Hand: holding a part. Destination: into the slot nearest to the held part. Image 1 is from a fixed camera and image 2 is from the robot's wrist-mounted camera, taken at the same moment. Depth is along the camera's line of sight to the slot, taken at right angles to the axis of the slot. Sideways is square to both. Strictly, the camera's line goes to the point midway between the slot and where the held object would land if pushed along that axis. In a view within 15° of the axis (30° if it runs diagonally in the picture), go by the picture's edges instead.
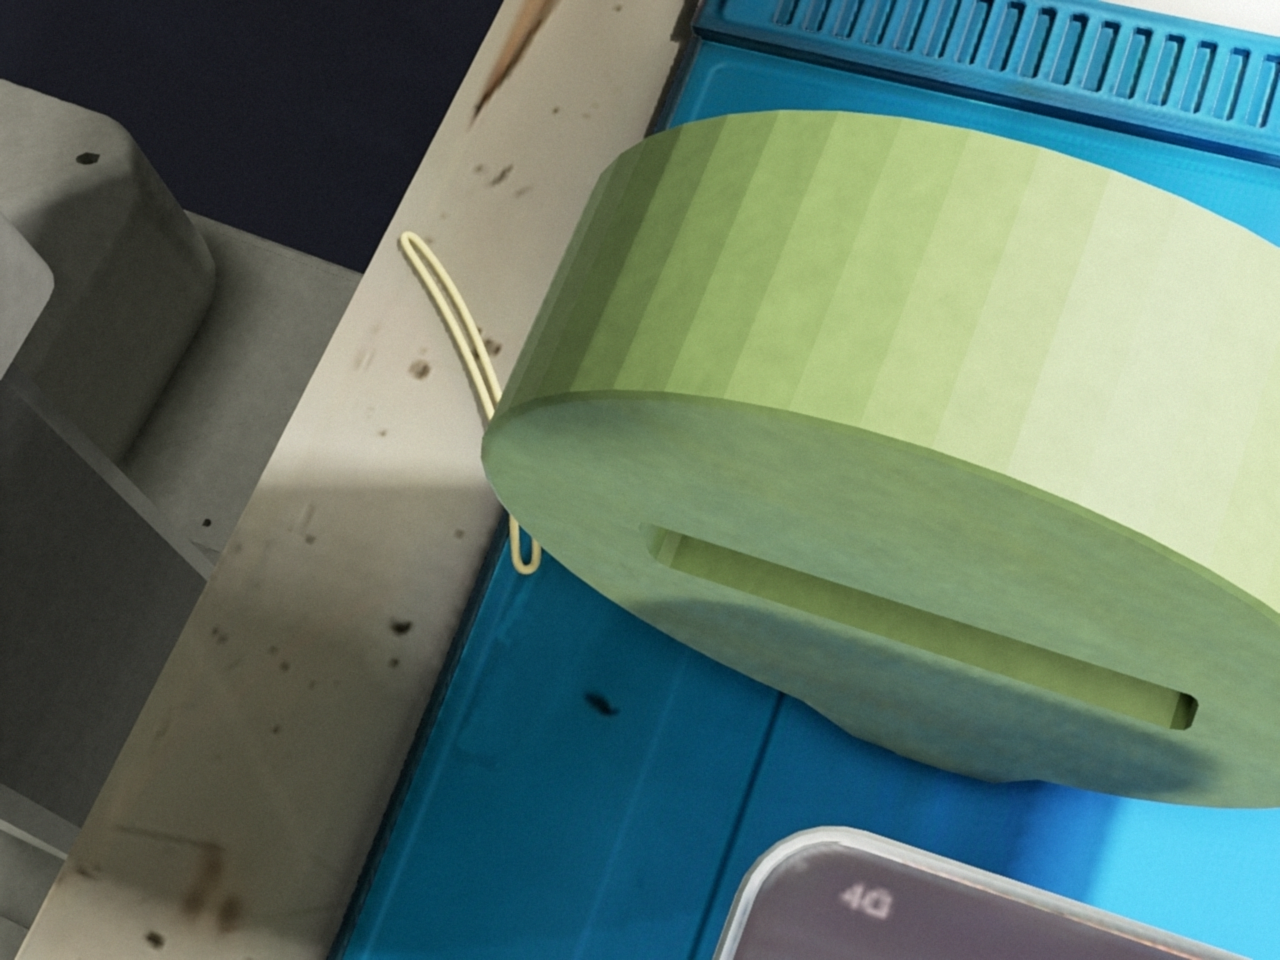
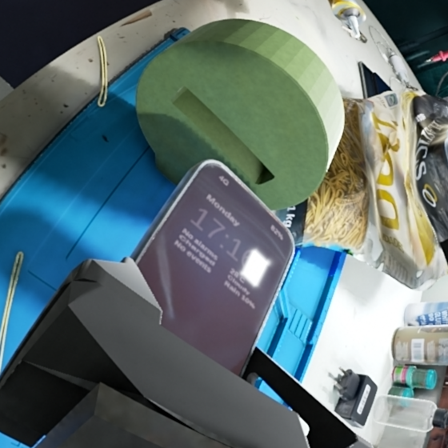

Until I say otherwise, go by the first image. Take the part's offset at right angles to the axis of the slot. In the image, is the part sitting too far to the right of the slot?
Yes
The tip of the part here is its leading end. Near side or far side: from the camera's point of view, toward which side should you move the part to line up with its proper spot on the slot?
Far side
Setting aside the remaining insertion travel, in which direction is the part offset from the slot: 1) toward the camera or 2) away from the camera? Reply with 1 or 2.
1
